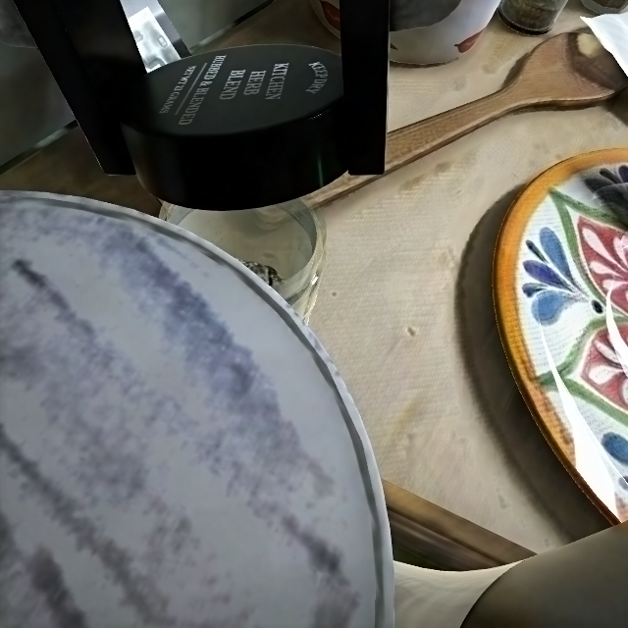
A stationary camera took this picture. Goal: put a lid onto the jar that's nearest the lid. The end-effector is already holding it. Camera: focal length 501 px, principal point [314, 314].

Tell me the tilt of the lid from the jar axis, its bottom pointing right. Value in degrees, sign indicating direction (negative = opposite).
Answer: 13.2
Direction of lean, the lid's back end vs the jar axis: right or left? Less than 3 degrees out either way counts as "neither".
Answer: left
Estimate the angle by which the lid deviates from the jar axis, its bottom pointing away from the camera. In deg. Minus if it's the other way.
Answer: -16.7
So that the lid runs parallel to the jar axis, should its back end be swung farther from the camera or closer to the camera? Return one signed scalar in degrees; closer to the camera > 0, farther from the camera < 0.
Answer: 16.7
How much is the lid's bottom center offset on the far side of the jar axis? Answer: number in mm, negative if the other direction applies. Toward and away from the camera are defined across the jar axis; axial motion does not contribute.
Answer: 0
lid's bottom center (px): [250, 149]
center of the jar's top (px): [244, 224]
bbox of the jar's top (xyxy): [158, 163, 326, 294]
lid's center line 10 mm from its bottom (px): [241, 103]
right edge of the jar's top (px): [327, 231]
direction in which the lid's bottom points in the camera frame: [0.09, 0.71, 0.70]
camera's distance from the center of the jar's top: 13.5 cm
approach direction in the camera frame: [-0.16, 0.49, 0.86]
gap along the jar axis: 26 mm
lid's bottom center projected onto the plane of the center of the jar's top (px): [245, 224]
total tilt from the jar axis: 21.2 degrees
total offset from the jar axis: 0 mm
